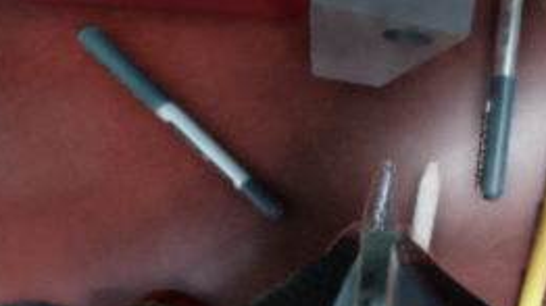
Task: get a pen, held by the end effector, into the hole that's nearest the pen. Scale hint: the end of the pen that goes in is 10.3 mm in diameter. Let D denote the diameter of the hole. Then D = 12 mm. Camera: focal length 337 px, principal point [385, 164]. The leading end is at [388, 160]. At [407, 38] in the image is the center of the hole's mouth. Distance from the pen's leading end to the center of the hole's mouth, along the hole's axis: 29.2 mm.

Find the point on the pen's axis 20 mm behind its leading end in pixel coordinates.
[377, 236]

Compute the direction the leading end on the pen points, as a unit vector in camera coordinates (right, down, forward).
[0.13, -0.97, -0.19]

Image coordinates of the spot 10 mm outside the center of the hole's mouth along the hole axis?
[401, 80]

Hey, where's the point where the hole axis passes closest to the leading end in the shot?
[389, 160]

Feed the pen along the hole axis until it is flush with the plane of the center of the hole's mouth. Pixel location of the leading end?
[405, 38]

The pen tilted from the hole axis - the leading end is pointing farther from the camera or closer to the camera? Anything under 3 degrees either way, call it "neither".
Closer

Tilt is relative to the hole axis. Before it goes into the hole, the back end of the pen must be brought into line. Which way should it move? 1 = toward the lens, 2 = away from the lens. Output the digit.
1
